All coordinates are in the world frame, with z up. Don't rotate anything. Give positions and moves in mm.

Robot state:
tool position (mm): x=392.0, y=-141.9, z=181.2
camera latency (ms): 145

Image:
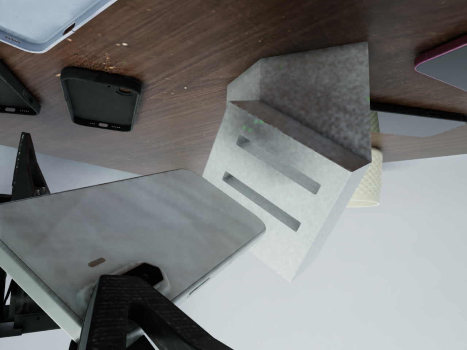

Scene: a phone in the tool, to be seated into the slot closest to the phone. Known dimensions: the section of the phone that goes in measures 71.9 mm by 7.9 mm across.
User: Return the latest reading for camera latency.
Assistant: 145 ms
